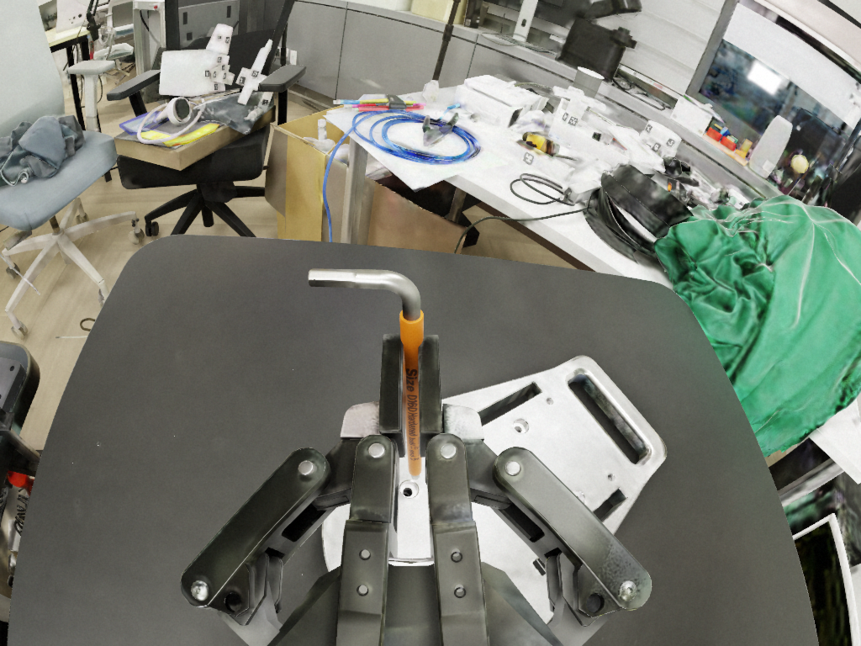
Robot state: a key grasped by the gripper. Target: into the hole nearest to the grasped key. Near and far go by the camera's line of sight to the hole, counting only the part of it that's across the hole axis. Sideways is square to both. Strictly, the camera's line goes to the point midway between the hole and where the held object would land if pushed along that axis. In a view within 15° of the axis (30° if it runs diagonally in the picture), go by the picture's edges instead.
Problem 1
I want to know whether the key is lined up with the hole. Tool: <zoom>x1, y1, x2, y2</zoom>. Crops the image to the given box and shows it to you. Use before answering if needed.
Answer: <zoom>370, 430, 470, 530</zoom>
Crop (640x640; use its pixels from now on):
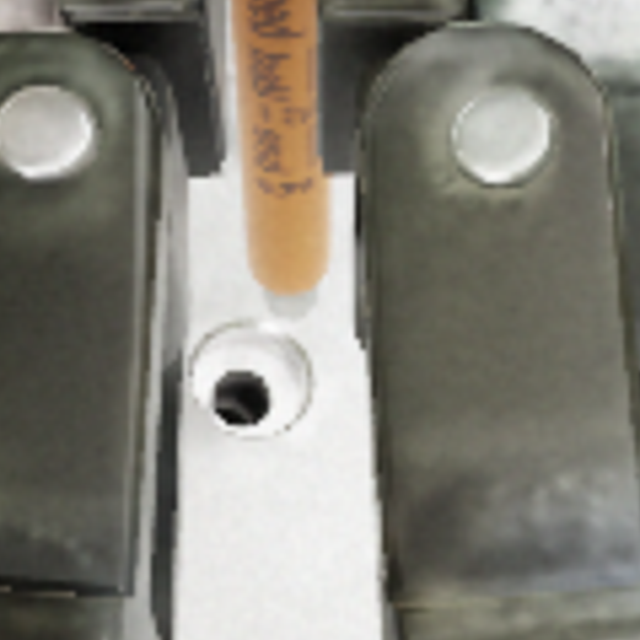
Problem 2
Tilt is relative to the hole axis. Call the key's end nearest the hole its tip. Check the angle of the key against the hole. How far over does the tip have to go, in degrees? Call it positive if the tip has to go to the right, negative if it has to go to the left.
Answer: -9.6°
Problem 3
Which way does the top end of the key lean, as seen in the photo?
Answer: Left
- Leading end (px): [289, 301]
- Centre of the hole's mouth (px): [251, 379]
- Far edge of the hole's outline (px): [275, 330]
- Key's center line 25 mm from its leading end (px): [286, 198]
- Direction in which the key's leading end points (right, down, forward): [-0.02, 0.67, 0.74]
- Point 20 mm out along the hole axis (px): [284, 313]
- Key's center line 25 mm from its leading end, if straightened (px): [338, 202]
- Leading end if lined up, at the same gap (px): [288, 304]
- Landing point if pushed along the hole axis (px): [253, 375]
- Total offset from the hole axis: 0.4 mm
